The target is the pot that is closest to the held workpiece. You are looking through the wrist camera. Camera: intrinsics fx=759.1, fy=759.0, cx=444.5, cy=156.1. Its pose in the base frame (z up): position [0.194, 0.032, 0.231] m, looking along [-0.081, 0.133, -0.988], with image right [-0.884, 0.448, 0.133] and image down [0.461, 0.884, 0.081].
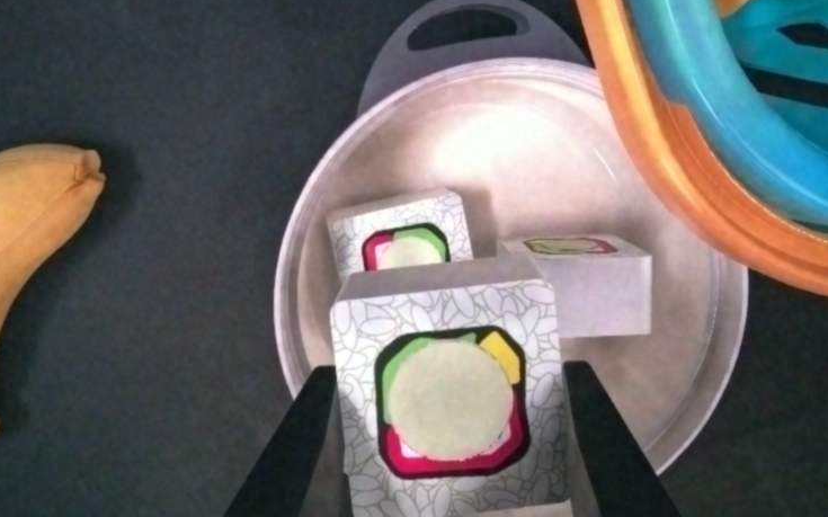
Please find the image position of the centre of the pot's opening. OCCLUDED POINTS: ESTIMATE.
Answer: [521, 301]
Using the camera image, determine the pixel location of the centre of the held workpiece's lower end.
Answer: [449, 358]
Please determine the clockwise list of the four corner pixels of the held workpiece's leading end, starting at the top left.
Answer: [343, 272], [534, 251], [553, 443], [365, 464]
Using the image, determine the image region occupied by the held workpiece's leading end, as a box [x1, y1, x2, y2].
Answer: [343, 251, 553, 464]
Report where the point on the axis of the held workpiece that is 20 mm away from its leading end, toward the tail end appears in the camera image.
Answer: [452, 399]
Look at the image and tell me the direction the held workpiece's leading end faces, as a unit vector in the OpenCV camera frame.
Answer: [-0.02, -0.07, 1.00]
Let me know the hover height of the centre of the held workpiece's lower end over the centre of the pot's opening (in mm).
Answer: 34 mm
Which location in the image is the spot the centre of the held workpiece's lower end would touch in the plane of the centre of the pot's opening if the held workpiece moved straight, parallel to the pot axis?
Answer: [429, 309]
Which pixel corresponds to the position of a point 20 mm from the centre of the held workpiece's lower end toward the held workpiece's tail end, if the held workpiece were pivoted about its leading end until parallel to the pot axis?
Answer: [466, 401]
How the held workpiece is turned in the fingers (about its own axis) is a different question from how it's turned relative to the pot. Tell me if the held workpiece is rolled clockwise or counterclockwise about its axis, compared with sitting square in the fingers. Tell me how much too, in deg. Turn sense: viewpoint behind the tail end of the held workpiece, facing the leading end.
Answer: Counterclockwise, 4°
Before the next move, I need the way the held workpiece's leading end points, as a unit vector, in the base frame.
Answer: [-0.10, 0.06, -0.99]
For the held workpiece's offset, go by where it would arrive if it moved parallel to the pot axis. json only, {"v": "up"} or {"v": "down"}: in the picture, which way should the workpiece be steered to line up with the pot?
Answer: {"v": "up"}
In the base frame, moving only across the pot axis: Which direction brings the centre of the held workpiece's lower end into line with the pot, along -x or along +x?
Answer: -x
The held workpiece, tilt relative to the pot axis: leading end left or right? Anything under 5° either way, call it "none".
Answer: Right
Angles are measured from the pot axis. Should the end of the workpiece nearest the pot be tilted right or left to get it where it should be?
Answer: left
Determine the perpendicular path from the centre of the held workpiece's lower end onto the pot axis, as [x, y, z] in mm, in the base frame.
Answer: [-20.0, 9.0, 0.0]
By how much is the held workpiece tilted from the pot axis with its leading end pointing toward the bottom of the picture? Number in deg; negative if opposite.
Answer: 1
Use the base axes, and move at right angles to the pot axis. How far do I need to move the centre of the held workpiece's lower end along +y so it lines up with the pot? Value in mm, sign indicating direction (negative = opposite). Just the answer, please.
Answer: 9
